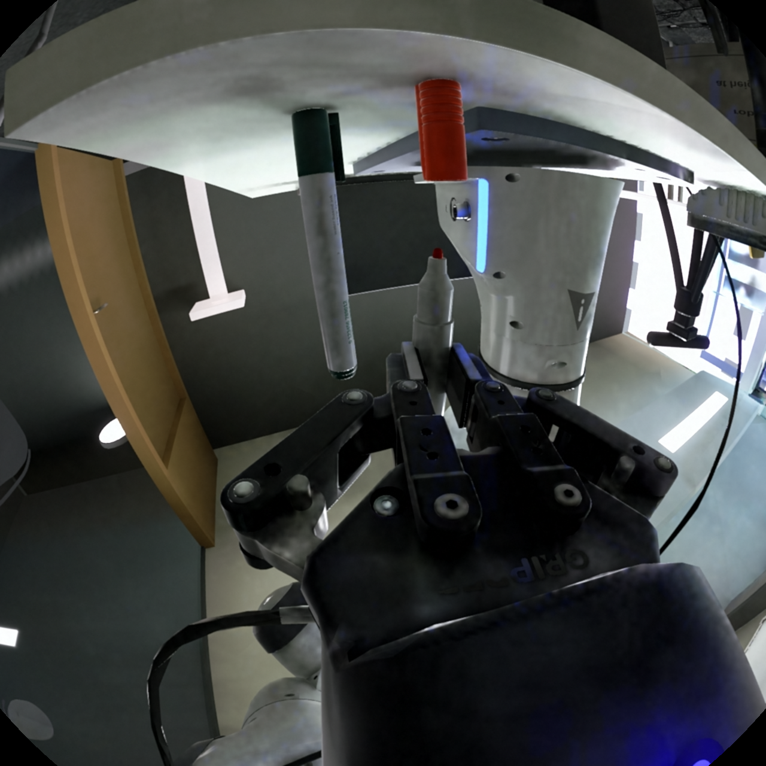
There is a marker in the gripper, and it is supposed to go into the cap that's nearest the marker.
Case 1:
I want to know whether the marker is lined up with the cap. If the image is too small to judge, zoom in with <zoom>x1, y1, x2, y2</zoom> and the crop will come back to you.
<zoom>320, 170, 500, 350</zoom>
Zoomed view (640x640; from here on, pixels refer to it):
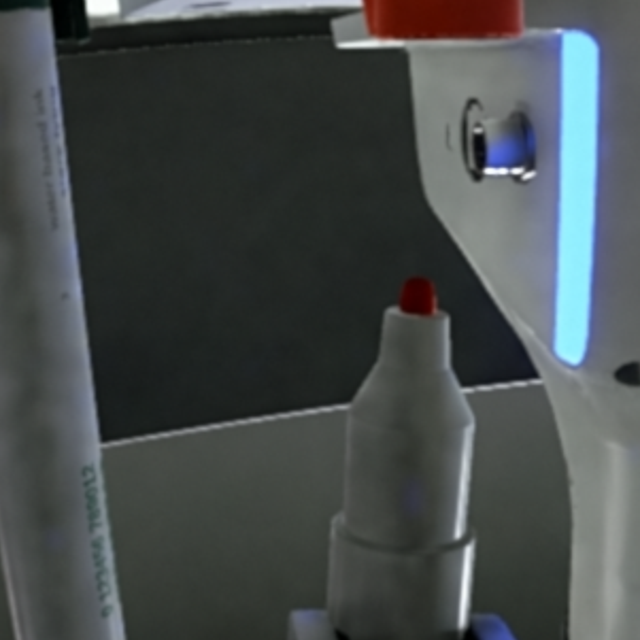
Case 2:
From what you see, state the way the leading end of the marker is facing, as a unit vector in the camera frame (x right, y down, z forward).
[0.00, -0.84, -0.54]
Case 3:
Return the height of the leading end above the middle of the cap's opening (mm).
27
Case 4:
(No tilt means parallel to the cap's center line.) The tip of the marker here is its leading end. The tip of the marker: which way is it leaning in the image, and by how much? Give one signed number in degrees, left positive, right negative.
-6°
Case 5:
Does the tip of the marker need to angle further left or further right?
Further left
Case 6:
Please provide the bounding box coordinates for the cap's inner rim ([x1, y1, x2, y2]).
[384, 33, 513, 39]
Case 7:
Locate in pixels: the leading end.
(418,277)
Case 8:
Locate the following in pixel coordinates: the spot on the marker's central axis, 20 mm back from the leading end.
(408,446)
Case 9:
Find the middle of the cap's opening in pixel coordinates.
(449,36)
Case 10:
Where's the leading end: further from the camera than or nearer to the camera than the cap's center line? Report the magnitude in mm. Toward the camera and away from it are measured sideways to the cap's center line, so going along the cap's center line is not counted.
Can't tell exactly from this view: probably between 33 mm nearer and 3 mm nearer. A closer look or another angle would help.
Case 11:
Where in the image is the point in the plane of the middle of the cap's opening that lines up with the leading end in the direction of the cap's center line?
(402,35)
